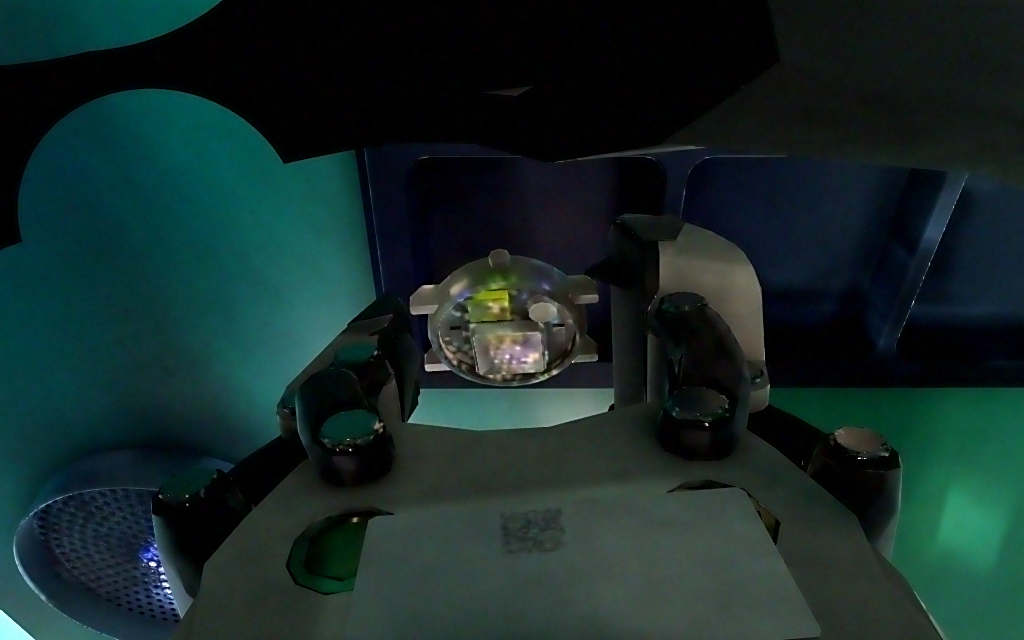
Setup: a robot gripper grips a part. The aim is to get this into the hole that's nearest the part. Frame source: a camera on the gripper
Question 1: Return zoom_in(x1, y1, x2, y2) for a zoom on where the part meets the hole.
zoom_in(270, 0, 780, 510)
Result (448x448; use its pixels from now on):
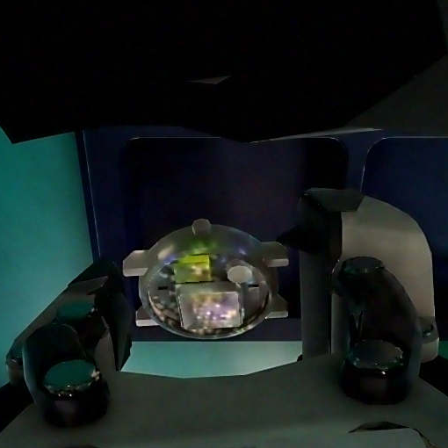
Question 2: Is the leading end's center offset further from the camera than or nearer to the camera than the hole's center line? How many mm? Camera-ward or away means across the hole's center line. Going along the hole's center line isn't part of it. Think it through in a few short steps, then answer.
Leading end at (208, 271), hole at (231, 236)
Gap along the axis ≈ 17.1 mm
Pushed straight in, it lands at (208, 236)
Its miss has a component of 0.8 px nearer to the camera
Scale that way ≈ 2.82 px/mm
Offset = 0.8 / 2.82 = 0.3 mm
Final answer: 0.3 mm nearer
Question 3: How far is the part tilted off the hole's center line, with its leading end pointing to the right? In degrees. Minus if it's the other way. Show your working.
Leading end at (208, 271)
10 mm back along its center line: (208, 298)
If it were straight, that would be at (208, 294)
The difference has a component of 0.3 px to the right
At about 3.81 px/mm, that's 0.3 / 3.81 = 0.1 mm
Its tail end leans asin(0.1 / 10) = 1° that way, so its leading end points to the left
Final answer: -1
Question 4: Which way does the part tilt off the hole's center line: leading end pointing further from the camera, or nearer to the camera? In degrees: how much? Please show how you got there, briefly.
If it were straight, the part would be seen about 37° from end-on
It's seen about 45° from end-on
Its tail end leans 45 - 37 = 8° further from the camera, so its leading end points nearer to the camera
Final answer: 8° nearer
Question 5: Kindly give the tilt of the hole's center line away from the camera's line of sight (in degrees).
34
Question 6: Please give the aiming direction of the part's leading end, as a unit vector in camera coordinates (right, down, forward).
[-0.01, -0.72, 0.69]
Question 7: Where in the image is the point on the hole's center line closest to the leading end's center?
(233, 271)
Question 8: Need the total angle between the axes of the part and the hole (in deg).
8
